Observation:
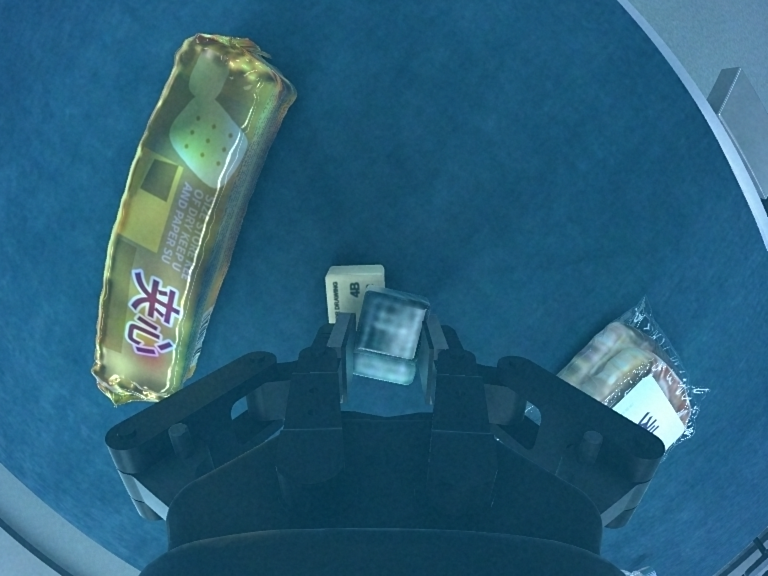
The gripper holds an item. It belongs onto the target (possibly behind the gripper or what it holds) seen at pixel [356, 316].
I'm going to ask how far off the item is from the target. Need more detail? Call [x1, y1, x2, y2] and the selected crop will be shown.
[310, 190, 530, 410]
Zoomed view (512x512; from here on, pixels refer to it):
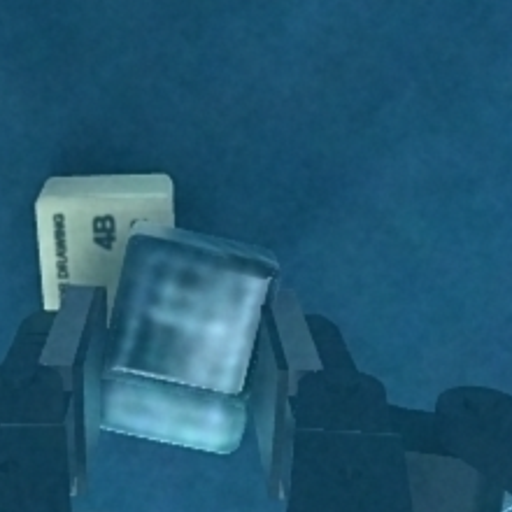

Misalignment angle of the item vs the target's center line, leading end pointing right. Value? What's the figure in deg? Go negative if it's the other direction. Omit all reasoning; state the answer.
1

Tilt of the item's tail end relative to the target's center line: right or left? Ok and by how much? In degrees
left, 1°

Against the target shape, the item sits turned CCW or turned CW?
CW

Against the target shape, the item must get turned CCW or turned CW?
CCW

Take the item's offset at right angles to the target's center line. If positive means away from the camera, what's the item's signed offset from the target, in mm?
+2 mm

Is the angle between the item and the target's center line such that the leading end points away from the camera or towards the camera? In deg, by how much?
away, 9°

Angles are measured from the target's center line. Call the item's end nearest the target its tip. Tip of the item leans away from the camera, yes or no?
Yes
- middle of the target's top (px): (107, 295)
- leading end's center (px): (183, 322)
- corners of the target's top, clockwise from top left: (34, 199), (171, 195), (176, 382), (51, 384)
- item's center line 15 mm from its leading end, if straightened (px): (184, 360)
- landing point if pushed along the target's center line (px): (183, 309)
